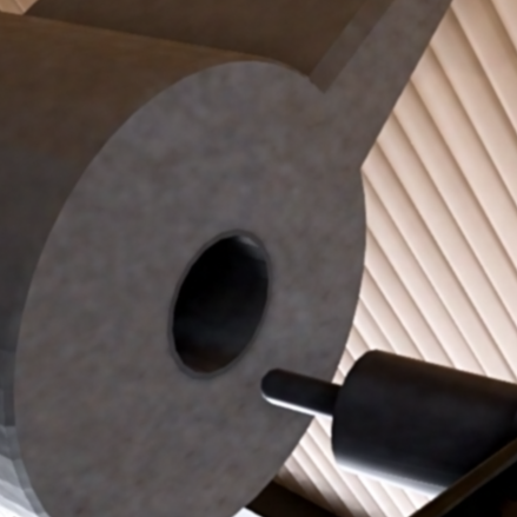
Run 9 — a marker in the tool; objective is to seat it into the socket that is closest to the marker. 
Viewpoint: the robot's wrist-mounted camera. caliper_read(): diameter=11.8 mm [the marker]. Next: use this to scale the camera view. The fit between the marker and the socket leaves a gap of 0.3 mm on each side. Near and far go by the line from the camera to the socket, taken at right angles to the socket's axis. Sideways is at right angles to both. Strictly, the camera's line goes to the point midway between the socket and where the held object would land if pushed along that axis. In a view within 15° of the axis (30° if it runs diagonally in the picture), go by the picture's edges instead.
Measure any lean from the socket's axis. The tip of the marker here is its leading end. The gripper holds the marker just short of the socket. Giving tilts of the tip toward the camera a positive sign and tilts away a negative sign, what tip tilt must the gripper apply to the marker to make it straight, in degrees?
-2.7°
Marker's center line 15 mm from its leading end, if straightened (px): (418, 439)
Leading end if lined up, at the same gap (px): (310, 333)
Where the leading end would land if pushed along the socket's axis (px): (173, 348)
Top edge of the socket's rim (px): (248, 237)
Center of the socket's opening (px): (222, 304)
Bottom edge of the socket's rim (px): (196, 372)
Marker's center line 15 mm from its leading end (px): (426, 426)
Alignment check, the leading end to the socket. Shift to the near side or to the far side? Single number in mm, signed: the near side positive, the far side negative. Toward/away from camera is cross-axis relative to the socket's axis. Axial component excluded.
-4.1
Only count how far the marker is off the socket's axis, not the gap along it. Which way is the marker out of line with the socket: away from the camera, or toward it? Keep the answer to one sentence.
It is out of line toward the camera.
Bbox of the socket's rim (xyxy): [172, 236, 267, 372]
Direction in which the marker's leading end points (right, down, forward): [-0.89, -0.09, 0.46]
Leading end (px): (263, 381)
